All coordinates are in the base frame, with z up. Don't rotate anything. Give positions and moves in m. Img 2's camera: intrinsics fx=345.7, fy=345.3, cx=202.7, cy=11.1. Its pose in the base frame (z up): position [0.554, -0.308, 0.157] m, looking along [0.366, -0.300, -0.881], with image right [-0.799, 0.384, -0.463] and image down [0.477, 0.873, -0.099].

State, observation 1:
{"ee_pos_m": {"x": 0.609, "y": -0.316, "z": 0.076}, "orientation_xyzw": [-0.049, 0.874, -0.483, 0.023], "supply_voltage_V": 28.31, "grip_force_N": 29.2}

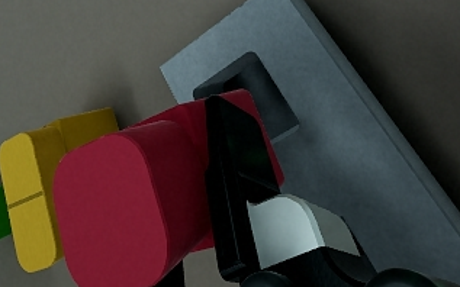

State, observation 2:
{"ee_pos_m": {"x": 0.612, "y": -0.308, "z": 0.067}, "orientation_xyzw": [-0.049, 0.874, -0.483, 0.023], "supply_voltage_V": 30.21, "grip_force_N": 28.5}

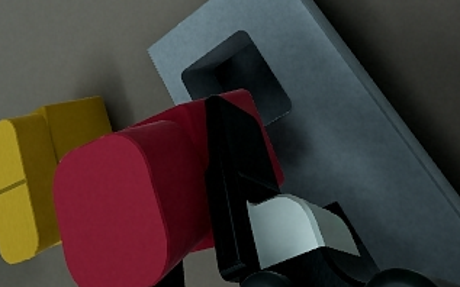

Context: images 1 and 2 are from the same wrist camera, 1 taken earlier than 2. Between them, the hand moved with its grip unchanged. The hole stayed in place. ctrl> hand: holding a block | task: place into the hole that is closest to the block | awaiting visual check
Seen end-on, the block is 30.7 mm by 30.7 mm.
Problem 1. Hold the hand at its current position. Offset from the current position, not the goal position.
{"x": 0.000, "y": 0.000, "z": 0.000}
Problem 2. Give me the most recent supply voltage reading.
30.21 V
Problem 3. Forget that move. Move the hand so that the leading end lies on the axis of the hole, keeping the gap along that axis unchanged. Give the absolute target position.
{"x": 0.606, "y": -0.325, "z": 0.067}
